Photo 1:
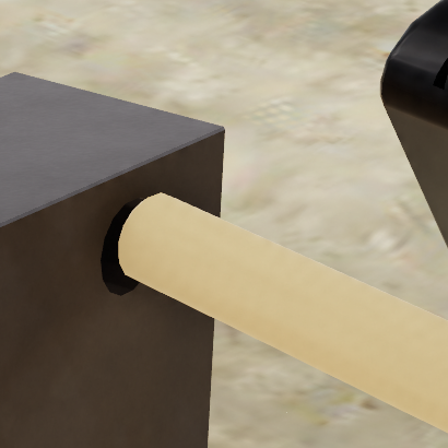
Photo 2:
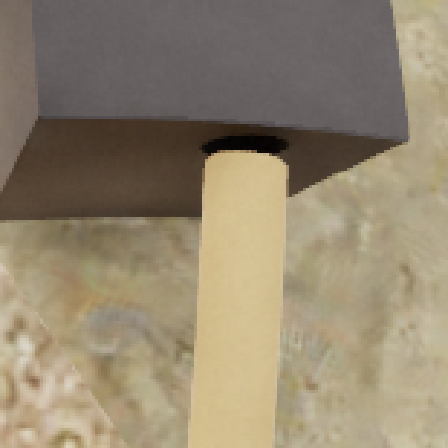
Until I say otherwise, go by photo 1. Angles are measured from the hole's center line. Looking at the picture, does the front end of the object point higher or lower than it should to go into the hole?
higher
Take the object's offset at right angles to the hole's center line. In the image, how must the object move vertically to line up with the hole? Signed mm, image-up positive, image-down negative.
-2 mm
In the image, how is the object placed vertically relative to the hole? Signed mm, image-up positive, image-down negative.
+2 mm
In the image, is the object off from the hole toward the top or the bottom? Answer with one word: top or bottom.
top
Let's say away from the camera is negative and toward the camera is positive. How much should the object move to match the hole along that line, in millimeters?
-3 mm
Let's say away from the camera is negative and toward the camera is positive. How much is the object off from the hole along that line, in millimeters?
+3 mm
